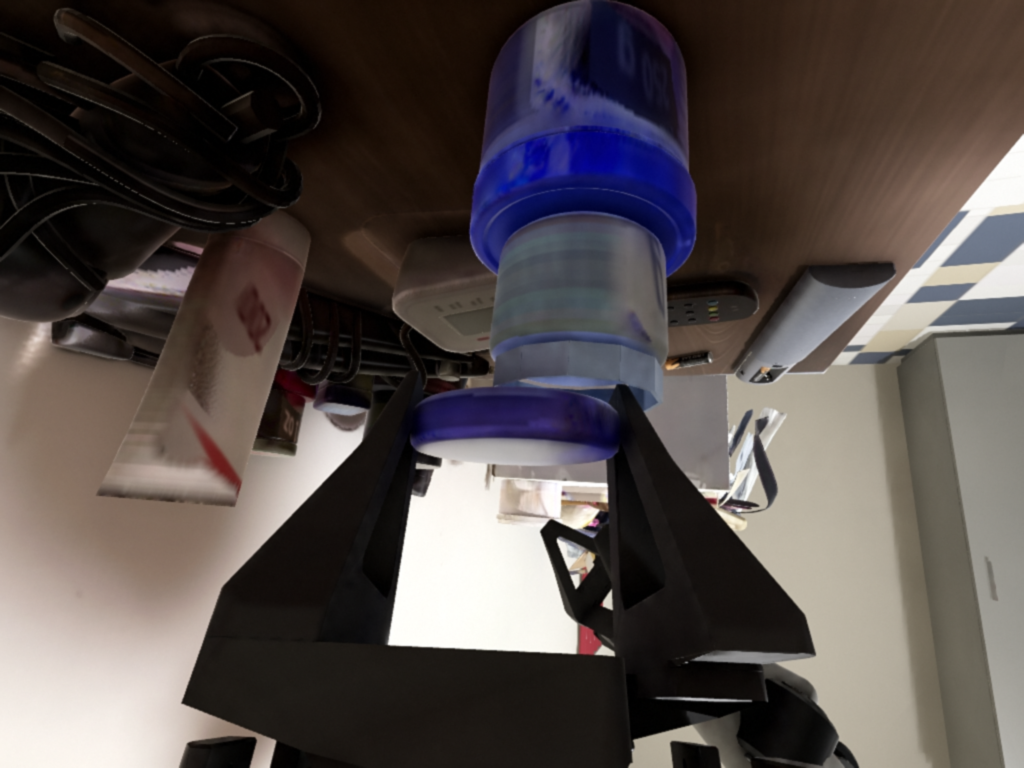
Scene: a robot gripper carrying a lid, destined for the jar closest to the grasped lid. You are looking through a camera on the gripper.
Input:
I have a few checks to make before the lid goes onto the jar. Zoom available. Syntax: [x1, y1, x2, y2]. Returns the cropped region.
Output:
[300, 160, 780, 640]
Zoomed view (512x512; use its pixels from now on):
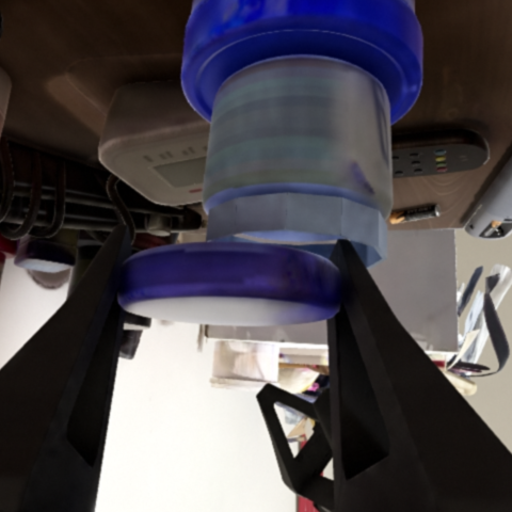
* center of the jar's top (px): (292, 255)
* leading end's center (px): (232, 267)
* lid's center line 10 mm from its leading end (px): (230, 302)
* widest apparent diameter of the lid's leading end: 212 px
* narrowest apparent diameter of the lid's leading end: 49 px
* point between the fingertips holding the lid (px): (232, 242)
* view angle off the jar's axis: 76°
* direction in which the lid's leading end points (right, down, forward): [0.05, -0.96, 0.28]
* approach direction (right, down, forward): [0.08, -0.96, 0.26]
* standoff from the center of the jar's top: 6.6 mm
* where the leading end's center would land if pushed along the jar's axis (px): (234, 243)
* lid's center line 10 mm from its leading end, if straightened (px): (229, 302)
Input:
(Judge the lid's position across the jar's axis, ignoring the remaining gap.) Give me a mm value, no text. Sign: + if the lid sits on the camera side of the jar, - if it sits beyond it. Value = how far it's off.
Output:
9.6
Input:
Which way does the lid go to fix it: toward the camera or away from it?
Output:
Away from the camera, 9.6 mm.
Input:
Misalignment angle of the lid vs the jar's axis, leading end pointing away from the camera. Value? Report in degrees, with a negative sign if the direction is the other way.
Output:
1
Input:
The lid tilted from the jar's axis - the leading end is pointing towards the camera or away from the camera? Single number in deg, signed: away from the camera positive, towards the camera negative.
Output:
1
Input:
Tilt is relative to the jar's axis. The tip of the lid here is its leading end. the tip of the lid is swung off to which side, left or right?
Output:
left
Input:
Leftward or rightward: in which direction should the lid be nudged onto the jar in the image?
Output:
Rightward
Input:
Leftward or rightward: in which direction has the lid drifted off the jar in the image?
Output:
Leftward
